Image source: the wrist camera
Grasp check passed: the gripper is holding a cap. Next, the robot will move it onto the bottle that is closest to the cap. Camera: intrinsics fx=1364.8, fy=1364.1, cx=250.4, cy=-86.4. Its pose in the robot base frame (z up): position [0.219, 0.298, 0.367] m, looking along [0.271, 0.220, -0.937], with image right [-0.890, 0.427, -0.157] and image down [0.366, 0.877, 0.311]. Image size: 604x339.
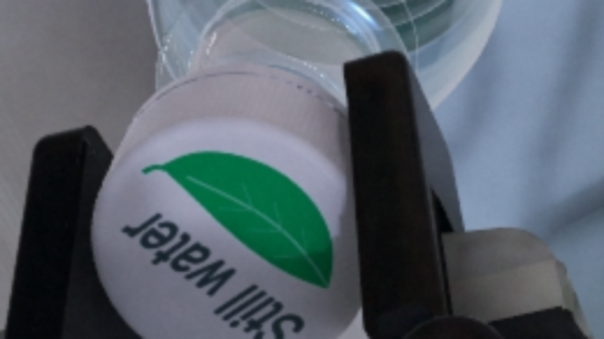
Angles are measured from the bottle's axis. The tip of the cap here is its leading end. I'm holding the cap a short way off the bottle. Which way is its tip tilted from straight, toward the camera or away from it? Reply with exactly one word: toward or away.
away

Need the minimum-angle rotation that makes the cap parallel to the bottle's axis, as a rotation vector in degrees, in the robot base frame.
[-2, 2, 0]

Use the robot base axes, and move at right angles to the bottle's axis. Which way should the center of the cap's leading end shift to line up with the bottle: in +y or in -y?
-y

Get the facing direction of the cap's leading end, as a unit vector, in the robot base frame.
[0.04, 0.04, -1.00]

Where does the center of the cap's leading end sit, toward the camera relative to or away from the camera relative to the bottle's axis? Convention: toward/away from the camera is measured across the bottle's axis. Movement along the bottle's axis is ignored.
away

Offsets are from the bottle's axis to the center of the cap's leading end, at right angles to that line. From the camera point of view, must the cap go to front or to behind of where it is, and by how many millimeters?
To front, 3.9 mm

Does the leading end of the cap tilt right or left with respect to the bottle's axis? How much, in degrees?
0°

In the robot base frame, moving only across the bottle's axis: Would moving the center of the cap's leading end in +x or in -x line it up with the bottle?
-x
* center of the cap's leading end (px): (249, 189)
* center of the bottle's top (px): (265, 146)
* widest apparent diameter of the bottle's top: 208 px
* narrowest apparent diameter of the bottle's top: 182 px
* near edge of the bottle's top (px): (293, 55)
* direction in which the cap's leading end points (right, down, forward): [0.14, -0.26, 0.96]
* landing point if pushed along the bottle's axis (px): (254, 172)
